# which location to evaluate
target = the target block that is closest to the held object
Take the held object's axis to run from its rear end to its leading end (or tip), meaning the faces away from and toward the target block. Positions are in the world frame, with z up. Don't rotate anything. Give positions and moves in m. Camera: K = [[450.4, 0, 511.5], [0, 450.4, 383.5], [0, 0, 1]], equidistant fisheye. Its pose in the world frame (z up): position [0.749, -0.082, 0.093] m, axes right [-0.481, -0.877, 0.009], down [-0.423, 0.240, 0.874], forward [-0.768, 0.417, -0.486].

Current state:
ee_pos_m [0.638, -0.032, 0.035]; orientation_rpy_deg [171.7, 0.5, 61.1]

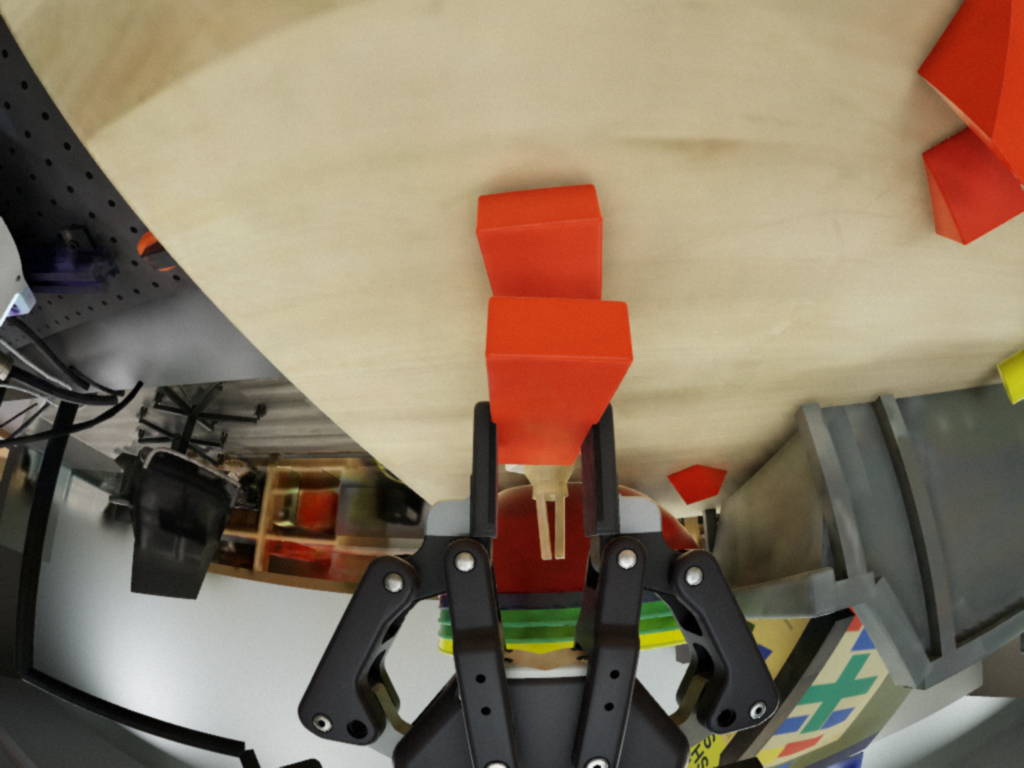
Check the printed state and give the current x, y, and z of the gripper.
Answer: [0.638, -0.032, 0.035]
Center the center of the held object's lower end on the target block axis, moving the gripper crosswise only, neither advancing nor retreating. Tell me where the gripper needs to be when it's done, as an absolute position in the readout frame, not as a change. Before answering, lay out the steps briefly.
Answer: Now at [0.638, -0.032, 0.035]
Move by [0.002, -0.005, 0.000]
x: 0.638 + 0.002 = 0.640
y: -0.032 - 0.005 = -0.037
z: 0.035 + 0.000 = 0.035
Answer: [0.640, -0.037, 0.035]
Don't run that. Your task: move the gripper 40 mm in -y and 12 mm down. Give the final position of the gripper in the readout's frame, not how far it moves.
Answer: [0.638, -0.072, 0.023]
